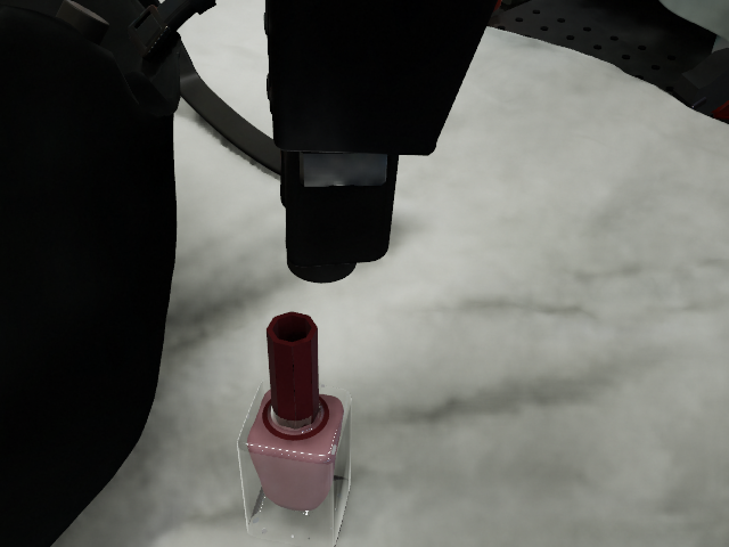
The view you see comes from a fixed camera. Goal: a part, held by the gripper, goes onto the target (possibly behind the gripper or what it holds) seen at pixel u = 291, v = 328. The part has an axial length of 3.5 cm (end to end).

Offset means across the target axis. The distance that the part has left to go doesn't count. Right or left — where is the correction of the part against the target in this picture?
Left

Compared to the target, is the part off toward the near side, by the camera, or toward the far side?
Toward the far side, 4 mm.
